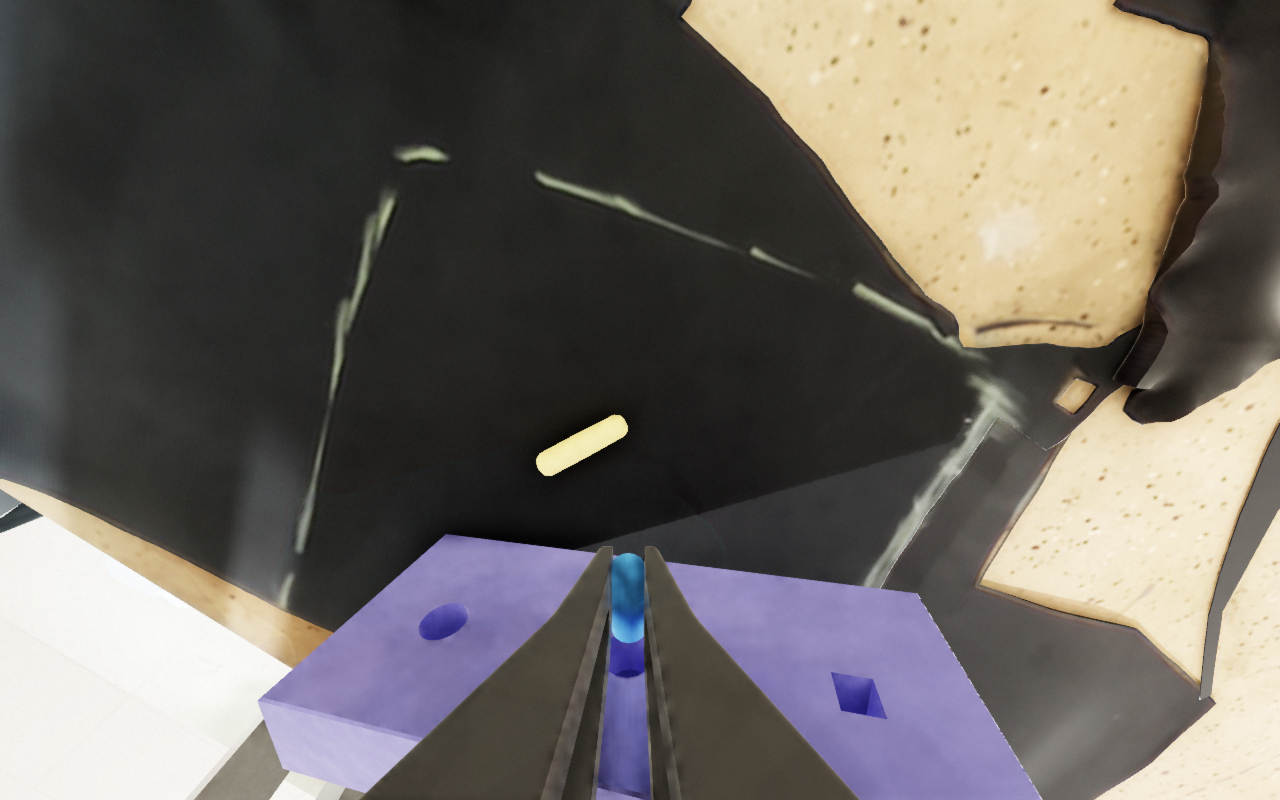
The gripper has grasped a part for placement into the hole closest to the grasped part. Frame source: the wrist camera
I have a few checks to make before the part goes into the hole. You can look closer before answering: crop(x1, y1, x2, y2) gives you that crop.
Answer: crop(530, 550, 760, 780)
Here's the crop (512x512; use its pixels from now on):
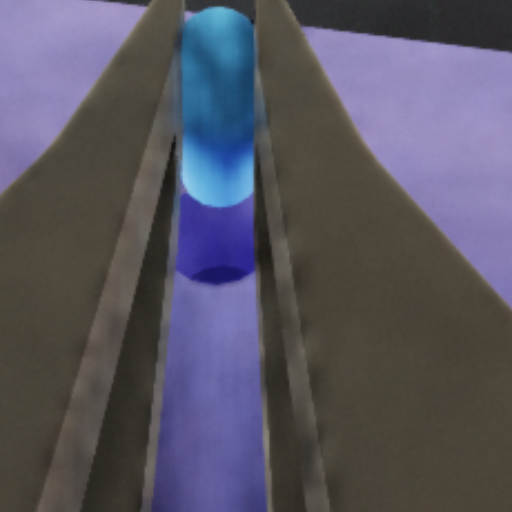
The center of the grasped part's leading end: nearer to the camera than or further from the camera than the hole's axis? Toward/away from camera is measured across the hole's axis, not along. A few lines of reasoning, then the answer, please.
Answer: Leading end at (221, 177), hole at (218, 230)
Gap along the axis ≈ 12.7 mm
Pushed straight in, it lands at (224, 257)
Its miss has a component of 27.4 px nearer to the camera
Scale that way ≈ 6.91 px/mm
Offset = 27.4 / 6.91 = 4.0 mm
Answer: nearer
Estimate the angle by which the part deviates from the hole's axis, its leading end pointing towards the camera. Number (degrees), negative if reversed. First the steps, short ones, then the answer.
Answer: If it were straight, the part would be seen about 44° from end-on
It's seen about 35° from end-on
Its back end leans 44 - 35 = 9° nearer to the camera, so its leading end points further from the camera
Answer: -9
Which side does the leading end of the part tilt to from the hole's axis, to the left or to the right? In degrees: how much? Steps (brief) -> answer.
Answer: Leading end at (221, 177)
20 mm back along its center line: (218, 61)
If it were straight, that would be at (216, 42)
The difference has a component of 0.5 px to the right
At about 8.59 px/mm, that's 0.5 / 8.59 = 0.1 mm
Its back end leans asin(0.1 / 20) = 0° that way
Answer: 0°
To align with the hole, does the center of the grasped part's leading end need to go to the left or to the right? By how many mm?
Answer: left, 0.7 mm
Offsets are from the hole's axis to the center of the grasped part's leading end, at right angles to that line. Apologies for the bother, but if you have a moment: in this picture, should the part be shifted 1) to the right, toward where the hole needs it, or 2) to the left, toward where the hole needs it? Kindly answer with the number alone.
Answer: 2
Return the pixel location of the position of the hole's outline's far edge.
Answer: (216, 181)
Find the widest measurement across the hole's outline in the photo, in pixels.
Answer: 116 px
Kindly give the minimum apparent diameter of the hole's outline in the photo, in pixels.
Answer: 101 px
